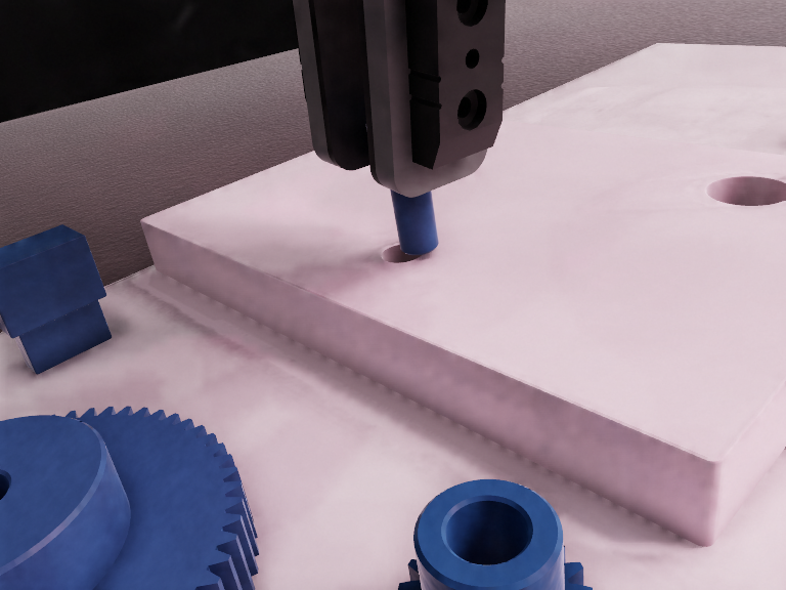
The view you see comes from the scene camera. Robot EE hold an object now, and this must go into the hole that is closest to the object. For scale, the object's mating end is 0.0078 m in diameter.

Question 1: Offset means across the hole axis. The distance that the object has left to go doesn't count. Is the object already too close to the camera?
Yes

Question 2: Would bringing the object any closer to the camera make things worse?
Yes
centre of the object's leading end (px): (419, 247)
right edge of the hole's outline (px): (423, 249)
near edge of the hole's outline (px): (403, 261)
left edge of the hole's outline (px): (381, 255)
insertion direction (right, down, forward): [0.13, 0.87, 0.48]
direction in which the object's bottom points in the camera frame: [0.16, 0.85, 0.50]
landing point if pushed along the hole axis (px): (420, 252)
